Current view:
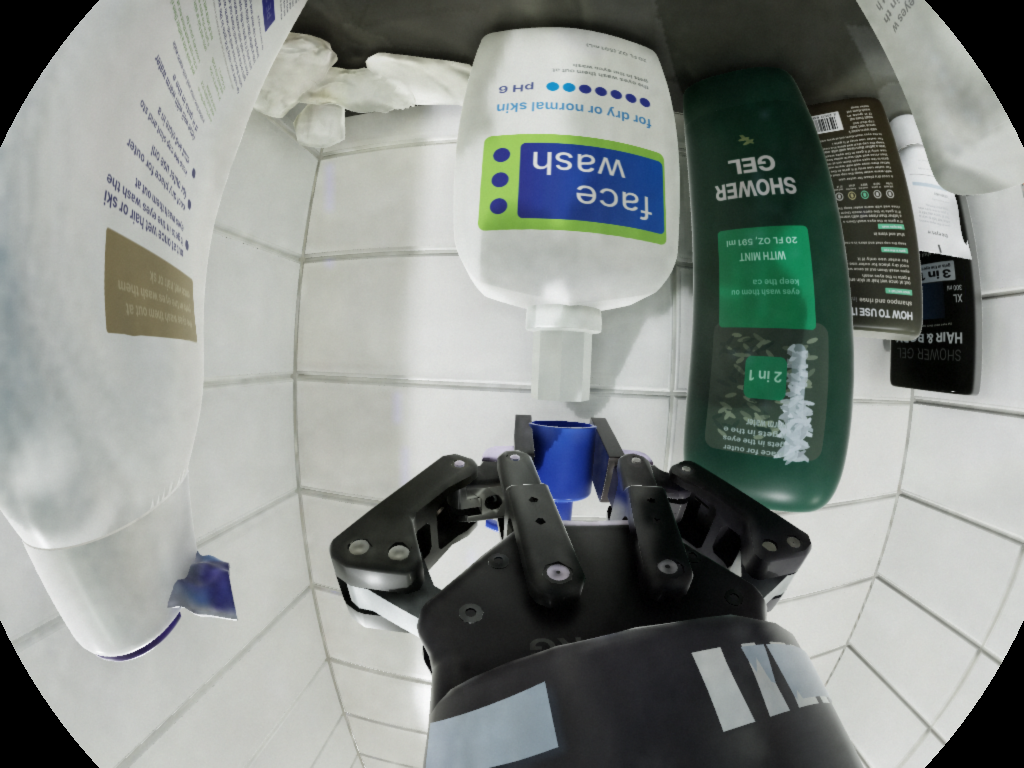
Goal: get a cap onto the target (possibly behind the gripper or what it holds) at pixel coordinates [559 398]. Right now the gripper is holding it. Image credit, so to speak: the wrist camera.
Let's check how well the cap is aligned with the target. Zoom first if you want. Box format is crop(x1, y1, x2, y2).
crop(480, 360, 630, 510)
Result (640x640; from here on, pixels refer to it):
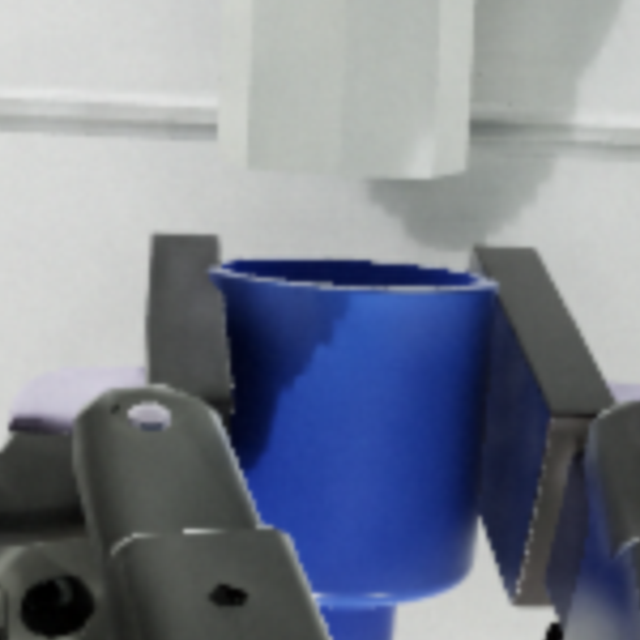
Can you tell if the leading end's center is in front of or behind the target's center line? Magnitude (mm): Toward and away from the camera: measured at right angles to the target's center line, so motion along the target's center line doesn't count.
Hard to tell from this view: probably between 11 mm in front and 10 mm behind. A closer look or another angle would help.
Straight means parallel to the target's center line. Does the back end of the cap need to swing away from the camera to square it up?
Yes
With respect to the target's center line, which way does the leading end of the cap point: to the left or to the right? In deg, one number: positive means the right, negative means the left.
0
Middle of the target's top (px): (341, 165)
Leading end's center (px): (351, 272)
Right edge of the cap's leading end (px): (501, 279)
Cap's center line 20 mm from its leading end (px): (339, 465)
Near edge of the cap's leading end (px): (351, 288)
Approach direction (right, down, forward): [0.04, -1.00, -0.06]
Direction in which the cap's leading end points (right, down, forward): [0.05, -1.00, 0.00]
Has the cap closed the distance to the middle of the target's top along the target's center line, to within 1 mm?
No
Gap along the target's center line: 11 mm
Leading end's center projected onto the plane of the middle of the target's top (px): (357, 166)
